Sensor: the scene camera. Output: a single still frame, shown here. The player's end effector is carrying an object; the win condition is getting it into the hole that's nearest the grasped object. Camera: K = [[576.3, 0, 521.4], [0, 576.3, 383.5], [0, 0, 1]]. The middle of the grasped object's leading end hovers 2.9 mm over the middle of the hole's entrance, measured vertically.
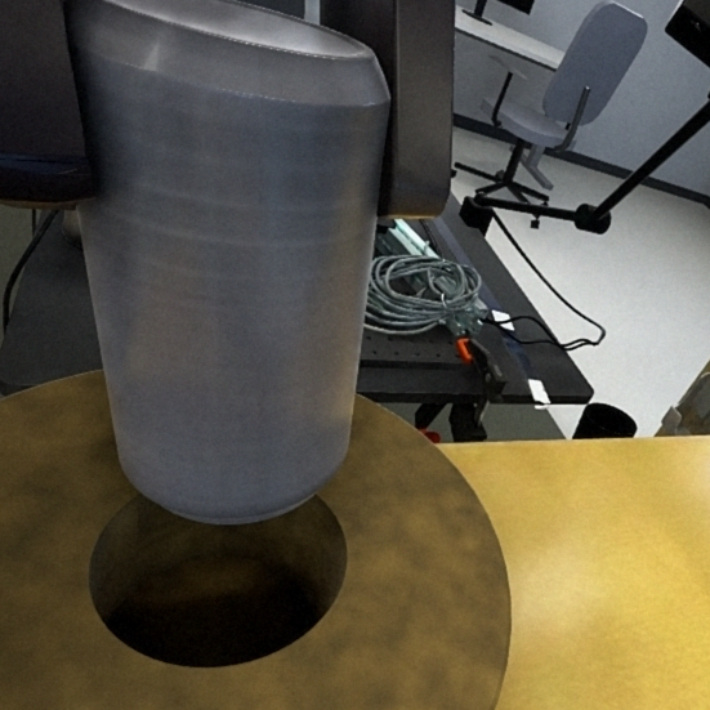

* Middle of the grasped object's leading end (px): [242, 458]
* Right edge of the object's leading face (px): [336, 460]
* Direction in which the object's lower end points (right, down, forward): [-0.26, 0.80, 0.54]
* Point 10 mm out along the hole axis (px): [240, 502]
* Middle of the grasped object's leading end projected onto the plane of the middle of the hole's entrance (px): [240, 472]
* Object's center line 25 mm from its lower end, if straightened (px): [268, 312]

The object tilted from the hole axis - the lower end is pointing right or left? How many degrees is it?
7 deg right

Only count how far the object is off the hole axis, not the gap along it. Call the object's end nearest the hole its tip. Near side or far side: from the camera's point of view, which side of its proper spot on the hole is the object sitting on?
Far side

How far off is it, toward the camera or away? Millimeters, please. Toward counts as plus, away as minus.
-13 mm

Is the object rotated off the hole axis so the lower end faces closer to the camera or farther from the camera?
Closer
